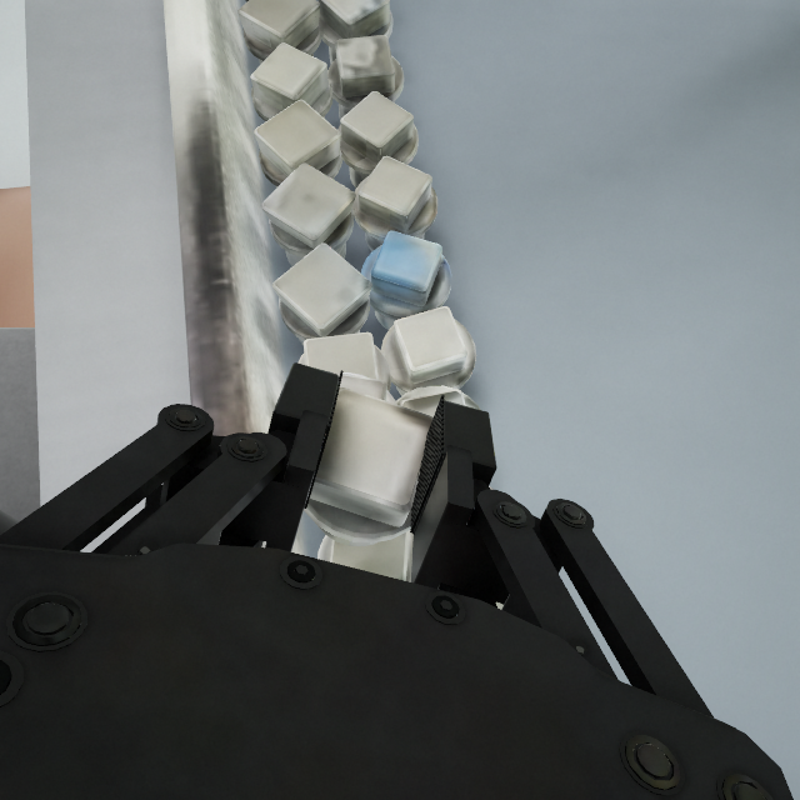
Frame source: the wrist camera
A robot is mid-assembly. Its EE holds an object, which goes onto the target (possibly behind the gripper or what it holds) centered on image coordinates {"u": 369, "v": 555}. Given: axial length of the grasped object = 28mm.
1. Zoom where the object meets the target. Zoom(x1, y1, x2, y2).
zoom(250, 400, 470, 620)
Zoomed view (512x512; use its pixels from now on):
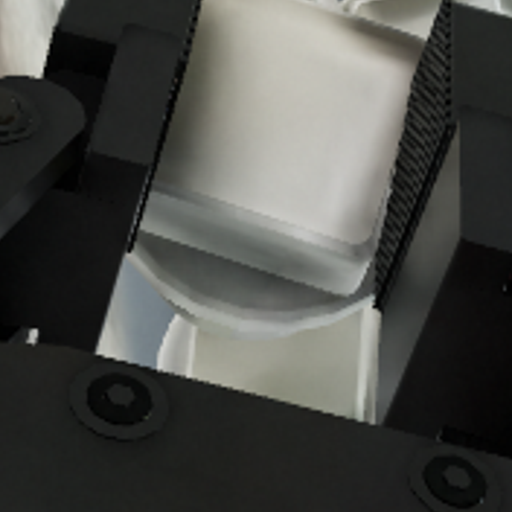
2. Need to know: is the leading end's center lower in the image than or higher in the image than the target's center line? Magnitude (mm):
4.8 mm higher
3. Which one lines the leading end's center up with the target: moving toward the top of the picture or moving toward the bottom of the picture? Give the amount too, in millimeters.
4.8 mm down
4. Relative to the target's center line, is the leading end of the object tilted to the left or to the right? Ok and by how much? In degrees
7° left
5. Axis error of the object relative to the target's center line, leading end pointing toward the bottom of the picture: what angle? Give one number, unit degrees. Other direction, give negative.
5
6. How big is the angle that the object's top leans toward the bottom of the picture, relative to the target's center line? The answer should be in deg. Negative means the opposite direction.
-5
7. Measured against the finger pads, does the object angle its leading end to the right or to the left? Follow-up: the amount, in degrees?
3° right
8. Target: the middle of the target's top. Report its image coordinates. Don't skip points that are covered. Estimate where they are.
(278, 361)
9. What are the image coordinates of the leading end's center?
(248, 237)
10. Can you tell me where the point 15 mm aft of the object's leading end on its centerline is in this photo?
(267, 173)
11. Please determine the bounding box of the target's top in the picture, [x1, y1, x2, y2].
[179, 267, 372, 458]
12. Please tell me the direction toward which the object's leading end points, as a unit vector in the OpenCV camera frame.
[-0.15, 0.47, 0.87]
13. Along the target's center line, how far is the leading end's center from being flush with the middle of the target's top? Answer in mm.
Unclear from nearly end-on: about 25 to 45 mm. A side view would help.
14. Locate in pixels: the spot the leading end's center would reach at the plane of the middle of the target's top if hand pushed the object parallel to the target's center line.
(256, 314)
